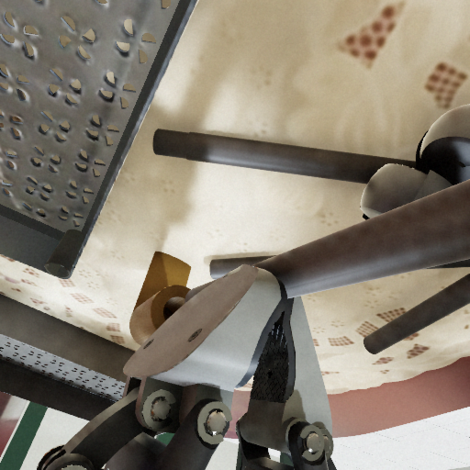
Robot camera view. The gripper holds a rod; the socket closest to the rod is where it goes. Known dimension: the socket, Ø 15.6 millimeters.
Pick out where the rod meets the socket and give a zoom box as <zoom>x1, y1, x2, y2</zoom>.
<zoom>130, 270, 230, 370</zoom>
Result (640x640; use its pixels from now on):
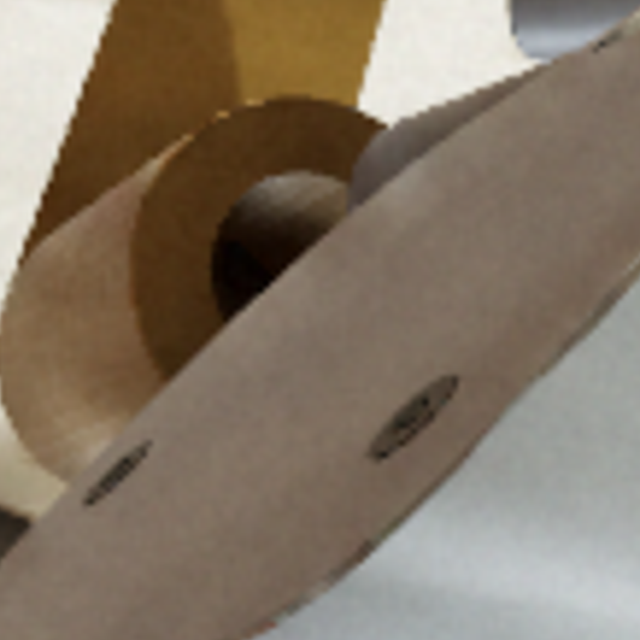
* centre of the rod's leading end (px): (434, 208)
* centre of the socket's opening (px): (305, 270)
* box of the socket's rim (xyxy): [210, 172, 397, 369]
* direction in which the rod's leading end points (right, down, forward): [-0.47, 0.27, 0.84]
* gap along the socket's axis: 25 mm
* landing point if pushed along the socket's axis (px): (323, 262)
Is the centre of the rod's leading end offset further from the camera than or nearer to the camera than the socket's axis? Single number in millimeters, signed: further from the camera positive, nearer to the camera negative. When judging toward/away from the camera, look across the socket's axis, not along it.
2
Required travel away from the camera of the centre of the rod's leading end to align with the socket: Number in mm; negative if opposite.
-2
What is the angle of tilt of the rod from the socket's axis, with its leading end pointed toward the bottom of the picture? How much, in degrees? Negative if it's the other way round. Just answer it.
-4
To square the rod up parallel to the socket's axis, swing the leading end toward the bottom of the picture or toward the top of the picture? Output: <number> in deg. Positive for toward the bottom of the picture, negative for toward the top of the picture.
4
